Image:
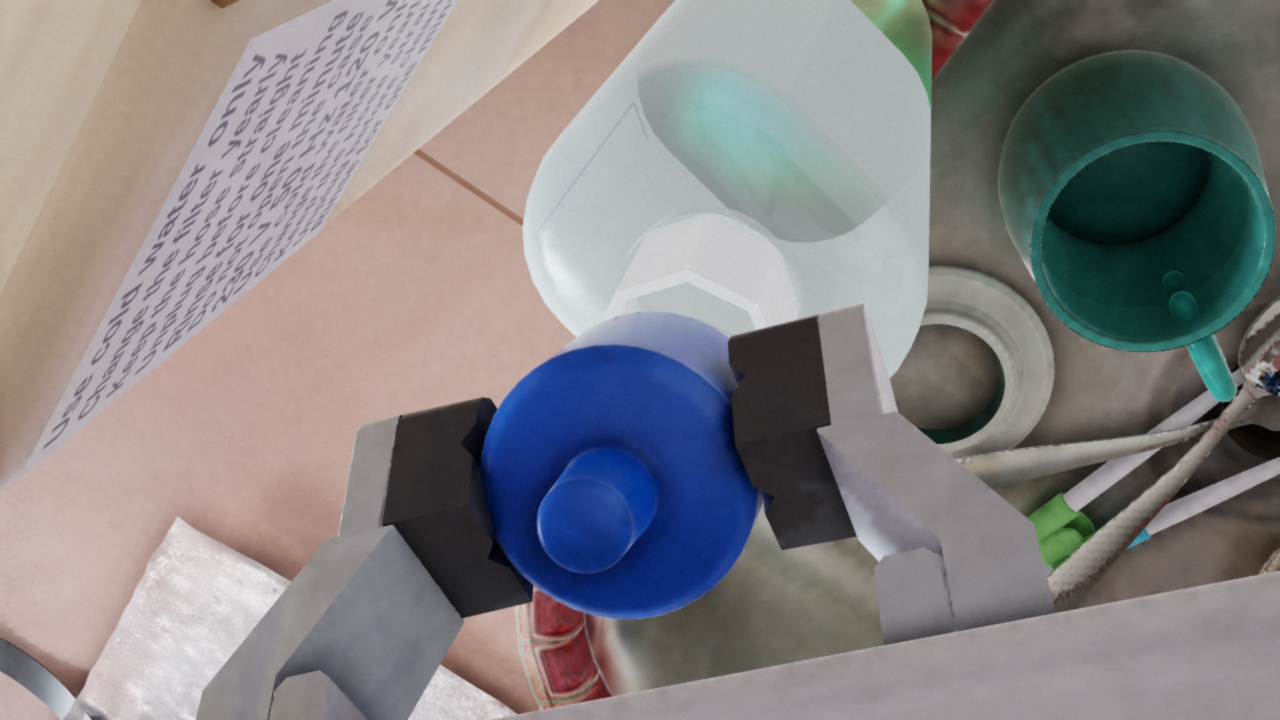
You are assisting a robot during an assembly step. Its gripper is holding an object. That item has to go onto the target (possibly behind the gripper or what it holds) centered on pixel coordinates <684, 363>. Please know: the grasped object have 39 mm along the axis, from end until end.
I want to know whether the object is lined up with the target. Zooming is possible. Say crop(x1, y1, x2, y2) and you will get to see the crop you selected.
crop(500, 100, 1120, 720)
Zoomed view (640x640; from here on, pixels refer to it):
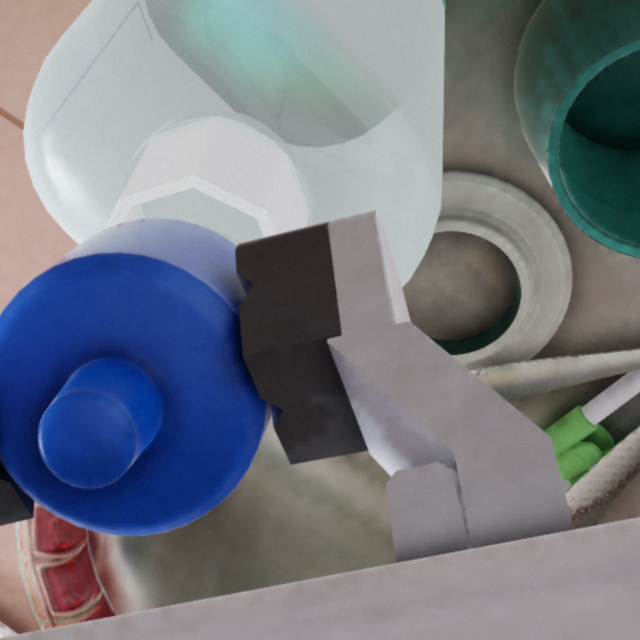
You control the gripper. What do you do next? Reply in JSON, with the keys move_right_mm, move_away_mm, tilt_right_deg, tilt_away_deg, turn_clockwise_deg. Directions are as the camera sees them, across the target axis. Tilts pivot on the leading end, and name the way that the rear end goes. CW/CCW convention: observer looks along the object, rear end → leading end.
{"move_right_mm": 0.1, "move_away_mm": -6.4, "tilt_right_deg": 5, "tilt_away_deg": 12, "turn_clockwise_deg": 0}
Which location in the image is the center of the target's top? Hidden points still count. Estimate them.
x=190, y=271
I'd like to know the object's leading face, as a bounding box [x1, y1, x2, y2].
[39, 217, 288, 464]
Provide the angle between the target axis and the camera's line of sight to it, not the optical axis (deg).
26°
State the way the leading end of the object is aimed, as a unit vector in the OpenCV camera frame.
[0.19, -0.19, 0.96]
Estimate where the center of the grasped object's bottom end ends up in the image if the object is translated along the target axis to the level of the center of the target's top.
x=171, y=317
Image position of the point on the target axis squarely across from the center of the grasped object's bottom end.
x=181, y=295
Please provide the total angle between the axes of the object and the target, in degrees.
13°
